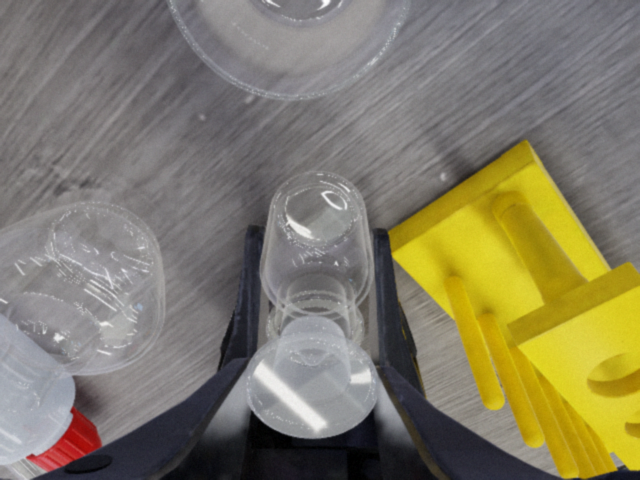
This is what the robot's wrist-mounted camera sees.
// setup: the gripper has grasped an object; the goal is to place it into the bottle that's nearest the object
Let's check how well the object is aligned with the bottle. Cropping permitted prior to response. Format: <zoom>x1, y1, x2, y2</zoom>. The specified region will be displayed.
<zoom>220, 290, 380, 450</zoom>
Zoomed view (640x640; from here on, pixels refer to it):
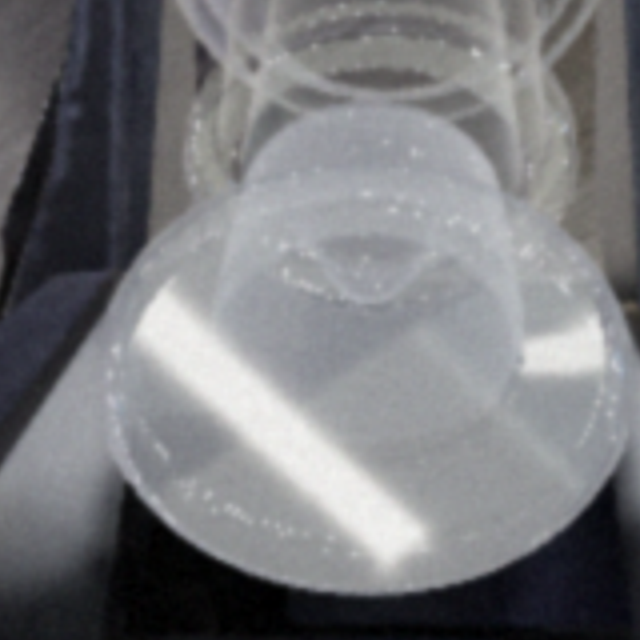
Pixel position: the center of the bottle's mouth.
(380, 176)
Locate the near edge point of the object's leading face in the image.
(374, 99)
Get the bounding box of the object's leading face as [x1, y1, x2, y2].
[240, 99, 503, 311]
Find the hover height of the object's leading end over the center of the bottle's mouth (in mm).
4.0 mm
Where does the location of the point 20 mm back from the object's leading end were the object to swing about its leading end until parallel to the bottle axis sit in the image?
(366, 414)
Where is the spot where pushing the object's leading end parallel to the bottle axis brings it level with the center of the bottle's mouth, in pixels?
(372, 173)
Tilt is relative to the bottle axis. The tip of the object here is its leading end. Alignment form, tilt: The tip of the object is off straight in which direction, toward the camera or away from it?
The tip is off straight by 9.3° away from the camera.
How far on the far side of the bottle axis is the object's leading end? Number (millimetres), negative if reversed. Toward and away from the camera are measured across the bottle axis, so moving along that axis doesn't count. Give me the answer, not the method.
-0.4
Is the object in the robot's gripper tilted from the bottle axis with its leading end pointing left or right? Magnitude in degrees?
Right, 0.2°
